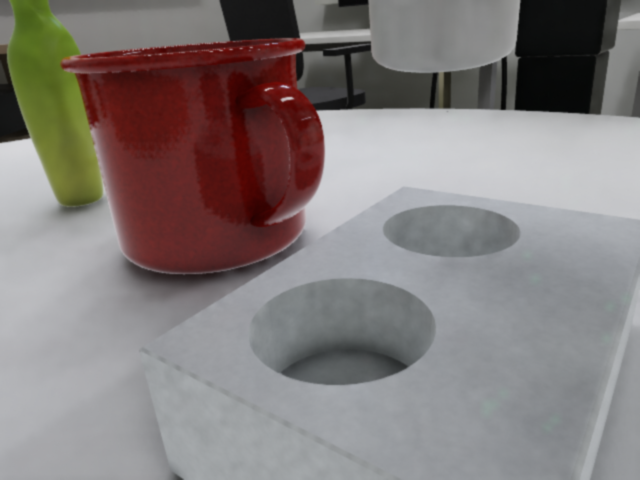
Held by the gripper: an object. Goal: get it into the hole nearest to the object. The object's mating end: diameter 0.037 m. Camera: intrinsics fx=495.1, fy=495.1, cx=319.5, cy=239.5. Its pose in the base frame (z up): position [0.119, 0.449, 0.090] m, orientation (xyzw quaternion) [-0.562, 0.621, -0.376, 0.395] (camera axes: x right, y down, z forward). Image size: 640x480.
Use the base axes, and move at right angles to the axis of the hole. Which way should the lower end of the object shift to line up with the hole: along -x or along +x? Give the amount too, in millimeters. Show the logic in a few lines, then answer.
Move right ≈ 3.7 mm, along [-0.29, -0.96, 0.00]
Move farther from the camera ≈ -10.2 mm, along [0.96, -0.29, 0.00]
x: 3.7 × -0.29 + -10.2 × 0.96 = -10.9 mm
So: 10.9 mm -x
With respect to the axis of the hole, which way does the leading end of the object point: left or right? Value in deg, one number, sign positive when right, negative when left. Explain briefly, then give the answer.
Leading end at [441, 55]
10 mm back along its center line: [441, 15]
If it were straight, that would be at [442, 14]
The difference has a component of 0.5 px left
At about 4.0 px/mm, that's 0.5 / 4.0 = 0.1 mm
Its top leans asin(0.1 / 10) = 1° that way, so its leading end points right
So: 1
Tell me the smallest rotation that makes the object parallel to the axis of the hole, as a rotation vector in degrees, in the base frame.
[3, 9, 0]
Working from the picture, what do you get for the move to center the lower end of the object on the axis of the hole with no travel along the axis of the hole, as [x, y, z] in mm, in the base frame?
[-10.8, -0.6, 0.0]
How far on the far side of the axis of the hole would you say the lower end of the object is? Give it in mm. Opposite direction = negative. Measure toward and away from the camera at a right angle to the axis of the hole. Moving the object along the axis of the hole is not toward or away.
10.2
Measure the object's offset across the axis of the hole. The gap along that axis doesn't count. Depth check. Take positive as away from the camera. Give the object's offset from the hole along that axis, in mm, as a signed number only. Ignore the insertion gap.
+10.2
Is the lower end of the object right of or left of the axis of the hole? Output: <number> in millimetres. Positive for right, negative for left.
-3.7
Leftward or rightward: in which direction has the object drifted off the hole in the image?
Leftward
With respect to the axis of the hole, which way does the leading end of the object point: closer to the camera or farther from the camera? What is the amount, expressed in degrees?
9 deg farther
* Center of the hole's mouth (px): [449, 228]
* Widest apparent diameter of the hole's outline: 138 px
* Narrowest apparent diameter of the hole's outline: 52 px
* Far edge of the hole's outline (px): [449, 205]
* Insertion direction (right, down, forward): [0.07, 0.91, 0.40]
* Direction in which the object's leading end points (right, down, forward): [0.12, 0.83, 0.54]
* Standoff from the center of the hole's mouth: 45.7 mm
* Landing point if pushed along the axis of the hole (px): [436, 214]
